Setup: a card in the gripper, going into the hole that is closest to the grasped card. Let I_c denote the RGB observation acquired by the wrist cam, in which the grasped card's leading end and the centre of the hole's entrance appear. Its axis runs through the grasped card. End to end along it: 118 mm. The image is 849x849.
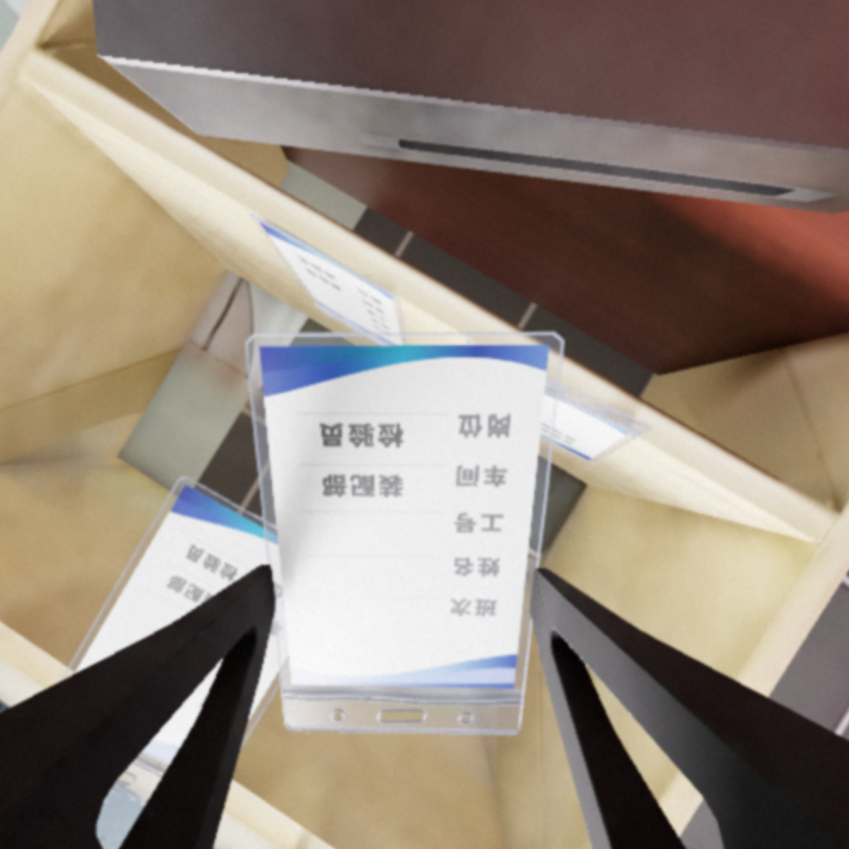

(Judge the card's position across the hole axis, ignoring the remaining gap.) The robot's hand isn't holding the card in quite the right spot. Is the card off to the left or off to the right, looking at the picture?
It's off to the left.

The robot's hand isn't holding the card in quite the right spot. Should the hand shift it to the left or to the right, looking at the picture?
It should shift it to the right.

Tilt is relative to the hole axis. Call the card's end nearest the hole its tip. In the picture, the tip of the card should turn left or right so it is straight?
right

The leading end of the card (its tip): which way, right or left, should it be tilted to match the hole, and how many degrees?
Right, 7°
